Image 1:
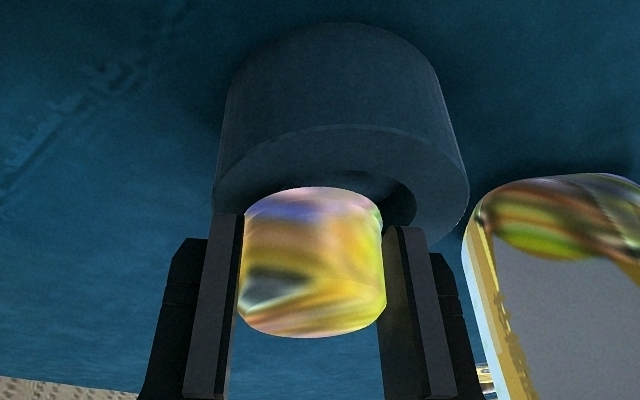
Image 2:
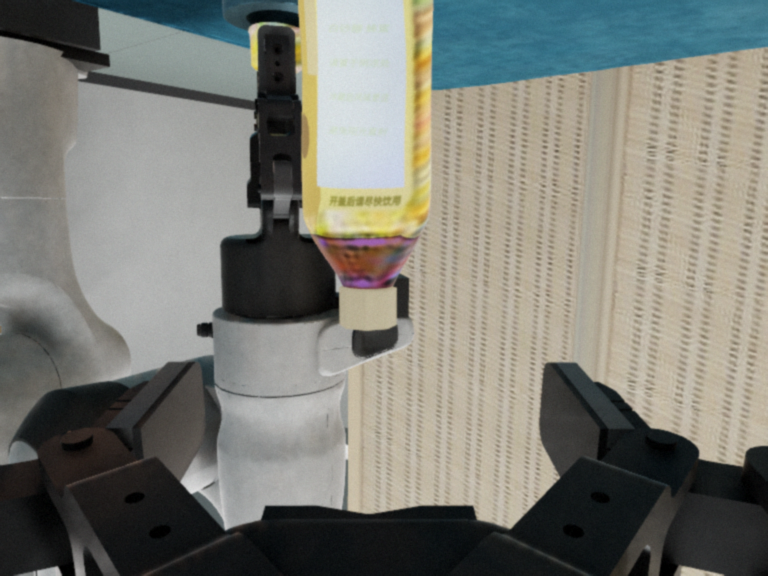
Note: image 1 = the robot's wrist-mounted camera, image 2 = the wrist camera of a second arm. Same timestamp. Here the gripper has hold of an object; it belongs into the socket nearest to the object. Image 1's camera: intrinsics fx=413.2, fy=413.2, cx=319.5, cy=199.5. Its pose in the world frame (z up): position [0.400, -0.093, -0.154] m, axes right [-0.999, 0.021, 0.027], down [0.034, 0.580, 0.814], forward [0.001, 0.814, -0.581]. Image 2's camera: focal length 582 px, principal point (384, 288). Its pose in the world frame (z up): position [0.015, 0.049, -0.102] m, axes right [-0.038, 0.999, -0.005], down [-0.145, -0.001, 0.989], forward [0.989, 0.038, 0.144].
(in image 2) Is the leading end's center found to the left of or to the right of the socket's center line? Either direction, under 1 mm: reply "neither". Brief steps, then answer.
Leading end at (276, 30), socket at (278, 20)
Gap along the axis ≈ 3.8 mm
Pushed straight in, it lands at (276, 24)
Its miss has a component of 2.4 px to the left
Scale that way ≈ 1.64 px/mm
Offset = 2.4 / 1.64 = 1.5 mm
Final answer: Left
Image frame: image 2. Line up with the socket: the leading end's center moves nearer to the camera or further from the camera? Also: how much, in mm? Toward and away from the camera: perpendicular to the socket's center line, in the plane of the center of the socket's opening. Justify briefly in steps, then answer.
Image 2: leading end at (276, 30), socket at (278, 20)
Image 1: leading end at (311, 225), socket at (340, 217)
Let g be the gap along the axis, d the offset away from image 2's camera, and s the offset to the right in image 2
s ≈ -1.4 mm
In image 2 it looks 5.7 mm out along the axis: 0.96 g + 0.28 d = 5.7
In image 1 it looks -7.3 mm across the axis (right is positive): -0.98 d - 0.19 s = -7.3
Solving: g = 3.7 mm, d = 7.7 mm
Final answer: Nearer, 7.7 mm
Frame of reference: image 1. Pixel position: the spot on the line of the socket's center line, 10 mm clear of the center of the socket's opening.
(342, 251)
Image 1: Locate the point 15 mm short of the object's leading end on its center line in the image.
(312, 281)
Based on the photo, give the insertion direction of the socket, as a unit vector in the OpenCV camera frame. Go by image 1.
[-0.03, -0.81, 0.58]
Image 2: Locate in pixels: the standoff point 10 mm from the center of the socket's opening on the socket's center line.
(278, 37)
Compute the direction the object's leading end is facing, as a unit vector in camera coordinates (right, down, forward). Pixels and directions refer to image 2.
[-0.01, -0.99, -0.14]
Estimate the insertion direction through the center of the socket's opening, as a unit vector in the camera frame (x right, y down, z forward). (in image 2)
[0.00, -0.99, -0.14]
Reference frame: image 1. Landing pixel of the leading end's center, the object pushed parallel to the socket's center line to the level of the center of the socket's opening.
(311, 213)
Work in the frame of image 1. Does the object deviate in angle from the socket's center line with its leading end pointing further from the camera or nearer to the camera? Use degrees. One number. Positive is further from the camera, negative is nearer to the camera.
-1
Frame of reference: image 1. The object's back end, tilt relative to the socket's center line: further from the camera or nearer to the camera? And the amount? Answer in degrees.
Further, 1°
